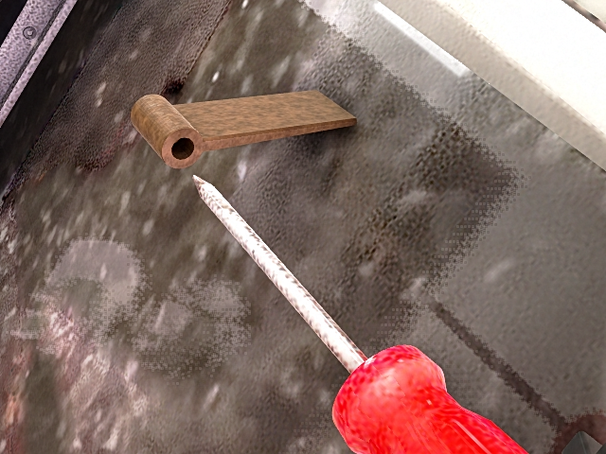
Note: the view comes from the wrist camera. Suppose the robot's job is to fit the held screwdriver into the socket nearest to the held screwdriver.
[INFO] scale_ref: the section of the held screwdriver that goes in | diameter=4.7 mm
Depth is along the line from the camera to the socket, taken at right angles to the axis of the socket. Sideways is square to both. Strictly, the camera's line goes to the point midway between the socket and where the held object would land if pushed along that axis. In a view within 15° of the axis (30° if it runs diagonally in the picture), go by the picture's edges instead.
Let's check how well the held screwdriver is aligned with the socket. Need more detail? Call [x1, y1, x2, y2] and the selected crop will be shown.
[130, 90, 270, 230]
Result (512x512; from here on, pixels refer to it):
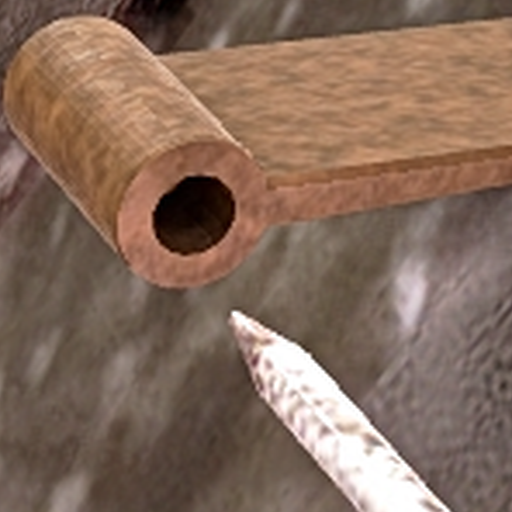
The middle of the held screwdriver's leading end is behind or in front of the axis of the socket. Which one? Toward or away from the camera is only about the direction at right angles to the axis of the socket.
behind
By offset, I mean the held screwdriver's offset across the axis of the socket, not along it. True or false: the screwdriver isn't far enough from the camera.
False
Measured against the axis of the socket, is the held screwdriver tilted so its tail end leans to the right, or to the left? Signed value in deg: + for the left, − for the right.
1
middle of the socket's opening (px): (194, 215)
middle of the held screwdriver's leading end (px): (236, 319)
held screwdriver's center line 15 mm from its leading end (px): (316, 412)
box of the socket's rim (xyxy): [153, 175, 235, 254]
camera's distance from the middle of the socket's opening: 22.2 cm
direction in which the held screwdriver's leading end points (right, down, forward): [-0.51, -0.52, 0.69]
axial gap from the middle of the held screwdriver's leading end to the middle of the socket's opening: 12.3 mm
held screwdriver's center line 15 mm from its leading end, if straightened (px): (316, 409)
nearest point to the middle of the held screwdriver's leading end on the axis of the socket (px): (255, 282)
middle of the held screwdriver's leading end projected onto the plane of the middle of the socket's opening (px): (176, 251)
